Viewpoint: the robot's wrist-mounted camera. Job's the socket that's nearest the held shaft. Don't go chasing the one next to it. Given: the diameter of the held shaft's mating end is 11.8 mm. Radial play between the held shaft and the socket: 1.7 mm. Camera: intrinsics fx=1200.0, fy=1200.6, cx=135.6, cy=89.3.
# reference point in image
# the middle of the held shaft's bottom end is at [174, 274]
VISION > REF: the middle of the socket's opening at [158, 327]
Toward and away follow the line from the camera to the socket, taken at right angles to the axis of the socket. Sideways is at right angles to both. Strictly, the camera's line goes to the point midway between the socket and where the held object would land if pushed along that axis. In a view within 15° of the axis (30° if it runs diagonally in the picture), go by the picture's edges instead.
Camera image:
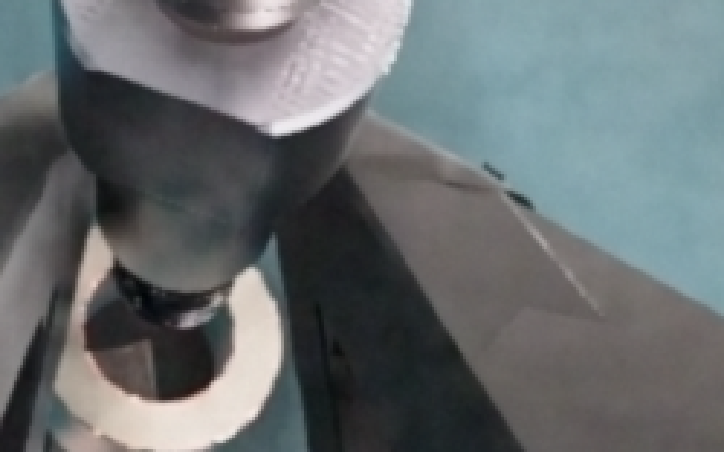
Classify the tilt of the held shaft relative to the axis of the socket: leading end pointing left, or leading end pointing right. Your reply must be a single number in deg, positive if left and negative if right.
-3
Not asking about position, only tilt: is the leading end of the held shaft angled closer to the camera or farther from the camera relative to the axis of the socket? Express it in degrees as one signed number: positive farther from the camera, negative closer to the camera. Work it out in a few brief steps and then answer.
If it were straight, the held shaft would be seen about 27° from end-on
It's seen about 18° from end-on
Its rear end leans 27 - 18 = 9° closer to the camera, so its leading end points farther from the camera
Answer: 9
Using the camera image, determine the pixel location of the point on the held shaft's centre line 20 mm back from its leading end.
[188, 200]
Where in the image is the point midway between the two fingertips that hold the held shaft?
[191, 121]
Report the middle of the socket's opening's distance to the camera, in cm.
12.2 cm
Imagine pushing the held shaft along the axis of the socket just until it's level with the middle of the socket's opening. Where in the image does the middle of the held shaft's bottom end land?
[162, 304]
